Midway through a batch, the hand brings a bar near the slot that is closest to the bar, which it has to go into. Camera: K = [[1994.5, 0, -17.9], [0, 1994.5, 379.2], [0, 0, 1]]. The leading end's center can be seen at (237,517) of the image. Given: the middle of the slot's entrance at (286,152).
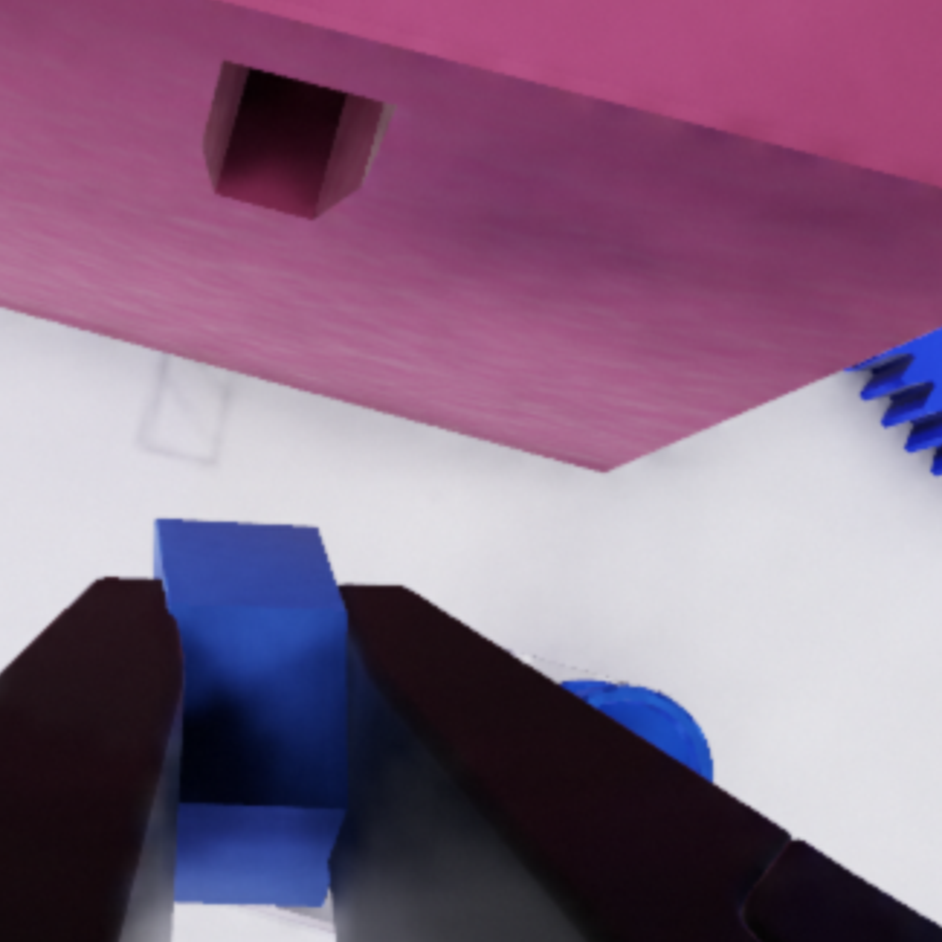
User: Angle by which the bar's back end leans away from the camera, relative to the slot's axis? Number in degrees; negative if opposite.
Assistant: -1
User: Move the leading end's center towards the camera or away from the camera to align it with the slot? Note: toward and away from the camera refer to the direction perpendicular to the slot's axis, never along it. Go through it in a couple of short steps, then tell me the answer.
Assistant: Leading end at (237,517), slot at (286,152)
Gap along the axis ≈ 22.4 mm
Pushed straight in, it lands at (336,150)
Its miss has a component of 14.8 px towards the camera
Scale that way ≈ 4.98 px/mm
Offset = 14.8 / 4.98 = 3.0 mm
Final answer: away
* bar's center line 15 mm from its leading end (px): (238,786)
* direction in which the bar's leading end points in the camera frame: [0.02, -0.98, 0.19]
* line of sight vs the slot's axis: 73°
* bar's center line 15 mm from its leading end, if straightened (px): (168,775)
